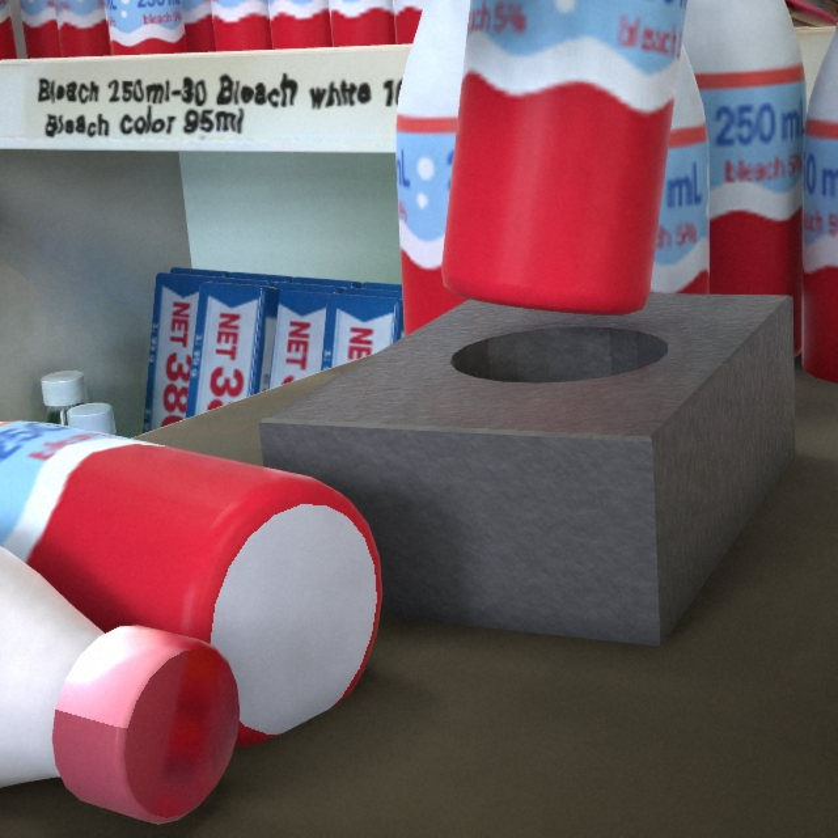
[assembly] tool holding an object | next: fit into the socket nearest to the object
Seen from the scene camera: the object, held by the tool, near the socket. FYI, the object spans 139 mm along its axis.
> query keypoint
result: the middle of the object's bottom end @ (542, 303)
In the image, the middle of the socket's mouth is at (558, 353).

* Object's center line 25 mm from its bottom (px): (556, 187)
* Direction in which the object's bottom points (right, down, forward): [-0.11, 0.98, 0.15]
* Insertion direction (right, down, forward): [0.08, 0.96, 0.27]
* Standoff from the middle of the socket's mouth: 8.3 mm
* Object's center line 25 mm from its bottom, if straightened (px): (536, 188)
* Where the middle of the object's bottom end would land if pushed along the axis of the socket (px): (544, 340)
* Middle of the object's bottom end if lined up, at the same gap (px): (556, 315)
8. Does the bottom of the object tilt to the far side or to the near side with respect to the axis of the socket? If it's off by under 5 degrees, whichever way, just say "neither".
Near side
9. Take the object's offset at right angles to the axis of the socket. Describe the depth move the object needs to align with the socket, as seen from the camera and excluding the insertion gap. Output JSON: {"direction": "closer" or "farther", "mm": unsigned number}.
{"direction": "closer", "mm": 12.4}
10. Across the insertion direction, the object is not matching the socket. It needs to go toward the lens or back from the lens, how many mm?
Toward the lens, 12.4 mm.
